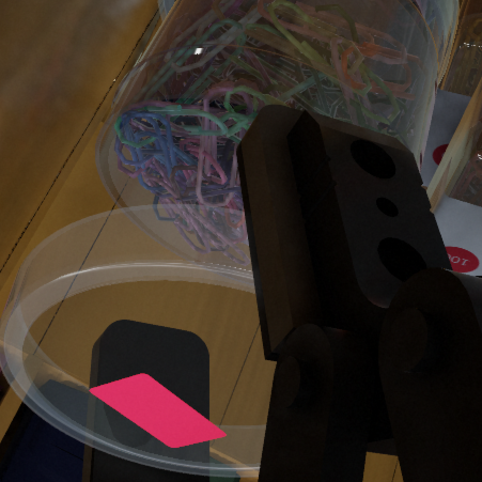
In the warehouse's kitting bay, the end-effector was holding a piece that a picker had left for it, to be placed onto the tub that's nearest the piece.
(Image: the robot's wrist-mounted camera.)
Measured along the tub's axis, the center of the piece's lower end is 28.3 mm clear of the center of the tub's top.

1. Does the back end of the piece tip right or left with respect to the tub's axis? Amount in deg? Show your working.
Leading end at [204, 335]
10 mm back along its center line: [196, 390]
If it were straight, that would be at [182, 392]
The difference has a component of 11.8 px right
At about 6.67 px/mm, that's 11.8 / 6.67 = 1.8 mm
Its back end leans asin(1.8 / 10) = 10° that way, so its leading end points left
Final answer: Right, 10°
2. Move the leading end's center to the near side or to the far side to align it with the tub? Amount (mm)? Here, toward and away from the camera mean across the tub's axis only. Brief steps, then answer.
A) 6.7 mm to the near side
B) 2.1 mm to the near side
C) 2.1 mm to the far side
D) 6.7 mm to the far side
Leading end at [204, 335], tub at [242, 208]
Gap along the axis ≈ 28.3 mm
Pushed straight on, it lands at [258, 193]
Its miss has a component of 20.3 px to the near side
Scale that way ≈ 3.01 px/mm
Offset = 20.3 / 3.01 = 6.7 mm
Final answer: D
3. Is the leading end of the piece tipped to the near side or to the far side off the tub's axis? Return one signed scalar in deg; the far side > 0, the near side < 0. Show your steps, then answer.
If it were straight, the piece would be seen about 68° from end-on
It's seen about 57° from end-on
Its back end leans 68 - 57 = 11° to the near side, so its leading end points to the far side
Final answer: 11
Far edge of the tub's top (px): [219, 270]
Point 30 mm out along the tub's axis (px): [185, 354]
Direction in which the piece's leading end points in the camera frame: [0.11, -0.75, 0.65]
